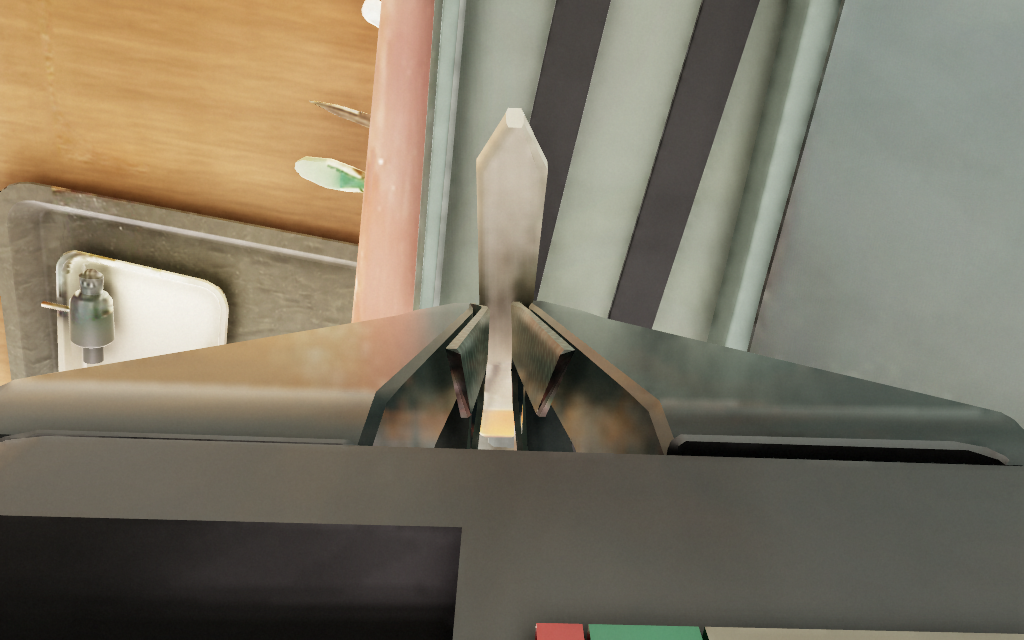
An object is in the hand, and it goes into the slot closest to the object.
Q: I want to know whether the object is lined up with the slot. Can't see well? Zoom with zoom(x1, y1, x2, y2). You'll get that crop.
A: zoom(430, 310, 600, 480)
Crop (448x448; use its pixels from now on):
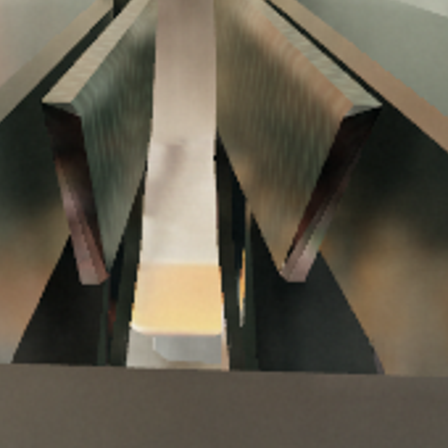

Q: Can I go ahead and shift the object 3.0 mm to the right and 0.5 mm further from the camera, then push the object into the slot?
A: No. Tilt the object's rear end 7° further from the camera, pivoting on its leading end. Twist it 4° clockwise, as seen from its rear end. Then make that move, and push it straight in.
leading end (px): [181, 317]
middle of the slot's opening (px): [214, 341]
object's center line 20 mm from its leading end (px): [186, 211]
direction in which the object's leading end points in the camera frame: [-0.04, 0.55, 0.83]
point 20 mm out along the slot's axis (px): [223, 218]
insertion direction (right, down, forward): [-0.04, 0.64, 0.76]
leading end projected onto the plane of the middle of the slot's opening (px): [180, 345]
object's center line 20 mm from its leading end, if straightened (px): [187, 186]
